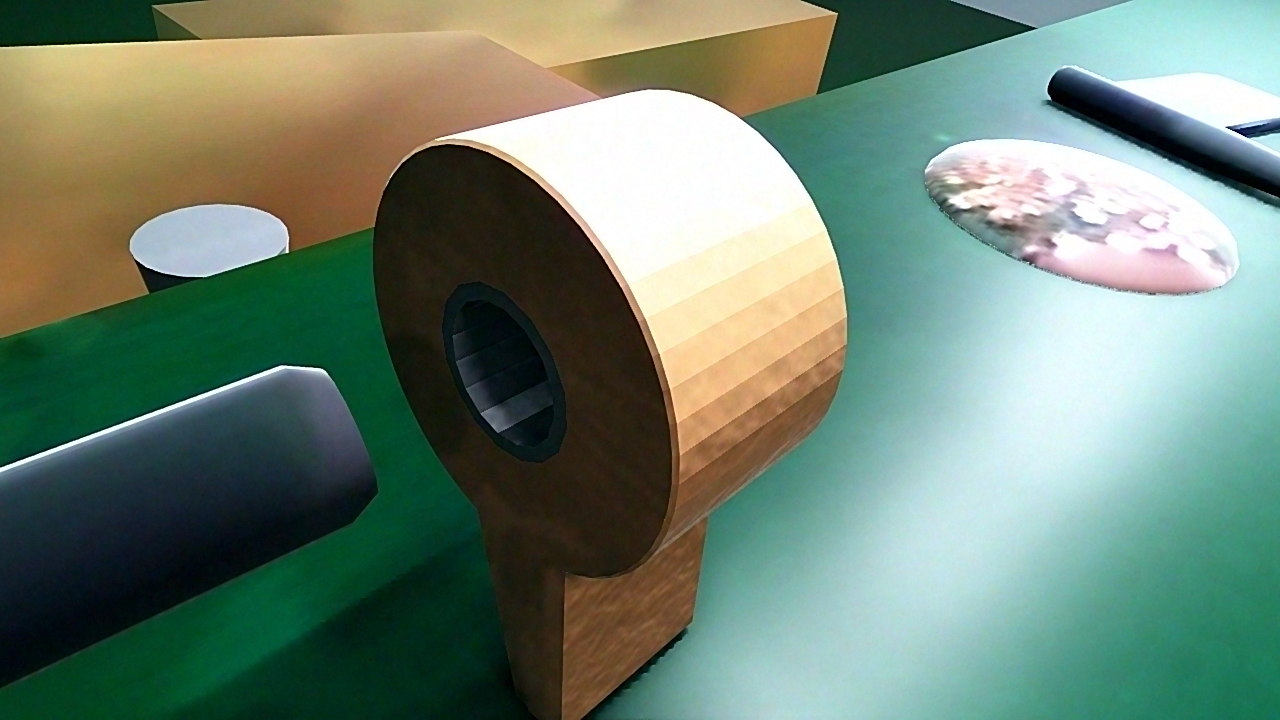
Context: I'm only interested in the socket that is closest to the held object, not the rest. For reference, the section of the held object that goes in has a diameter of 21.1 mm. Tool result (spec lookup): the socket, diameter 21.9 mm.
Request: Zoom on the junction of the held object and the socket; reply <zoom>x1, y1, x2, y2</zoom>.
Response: <zoom>10, 0, 730, 720</zoom>
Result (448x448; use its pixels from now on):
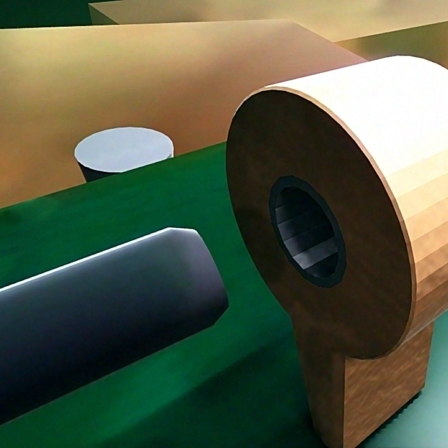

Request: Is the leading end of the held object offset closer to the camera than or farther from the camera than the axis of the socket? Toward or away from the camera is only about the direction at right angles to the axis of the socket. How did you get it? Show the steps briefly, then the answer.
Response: Leading end at (210, 269), socket at (305, 233)
Gap along the axis ≈ 21.6 mm
Pushed straight in, it lands at (295, 229)
Its miss has a component of 6.9 px farther from the camera
Scale that way ≈ 2.22 px/mm
Offset = 6.9 / 2.22 = 3.1 mm
Answer: farther

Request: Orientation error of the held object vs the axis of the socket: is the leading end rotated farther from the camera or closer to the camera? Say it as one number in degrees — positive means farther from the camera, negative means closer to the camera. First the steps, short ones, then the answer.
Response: If it were straight, the held object would be seen about 70° from end-on
It's seen about 82° from end-on
Its rear end leans 82 - 70 = 12° farther from the camera, so its leading end points closer to the camera
Answer: -12

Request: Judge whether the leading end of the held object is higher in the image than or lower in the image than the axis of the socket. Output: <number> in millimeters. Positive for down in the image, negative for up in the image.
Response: -1.7
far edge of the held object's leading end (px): (204, 272)
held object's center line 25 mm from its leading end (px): (75, 325)
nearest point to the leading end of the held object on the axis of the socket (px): (219, 274)
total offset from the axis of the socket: 3.5 mm
